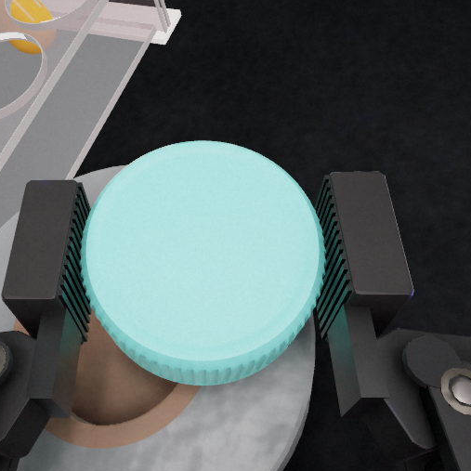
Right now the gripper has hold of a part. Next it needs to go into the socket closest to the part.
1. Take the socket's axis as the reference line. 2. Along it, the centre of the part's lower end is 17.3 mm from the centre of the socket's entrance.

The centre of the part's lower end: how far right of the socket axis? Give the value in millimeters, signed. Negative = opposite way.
21.6

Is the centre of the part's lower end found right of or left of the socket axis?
right

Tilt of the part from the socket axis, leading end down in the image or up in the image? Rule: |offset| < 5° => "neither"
neither

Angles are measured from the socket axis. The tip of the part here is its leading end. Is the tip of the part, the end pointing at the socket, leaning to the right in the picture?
No

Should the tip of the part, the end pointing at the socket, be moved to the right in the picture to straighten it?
Yes

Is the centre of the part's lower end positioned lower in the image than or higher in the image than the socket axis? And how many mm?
higher, 3.5 mm

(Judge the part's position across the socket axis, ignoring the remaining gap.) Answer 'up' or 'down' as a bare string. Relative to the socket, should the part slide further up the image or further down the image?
down
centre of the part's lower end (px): (201, 272)
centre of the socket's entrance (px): (109, 328)
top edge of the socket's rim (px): (115, 247)
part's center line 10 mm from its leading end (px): (201, 250)
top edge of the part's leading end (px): (199, 177)
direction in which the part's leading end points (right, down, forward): [0.05, 0.39, 0.92]
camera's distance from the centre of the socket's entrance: 9.6 cm
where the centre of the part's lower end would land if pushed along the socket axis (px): (218, 304)
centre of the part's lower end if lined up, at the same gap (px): (73, 302)
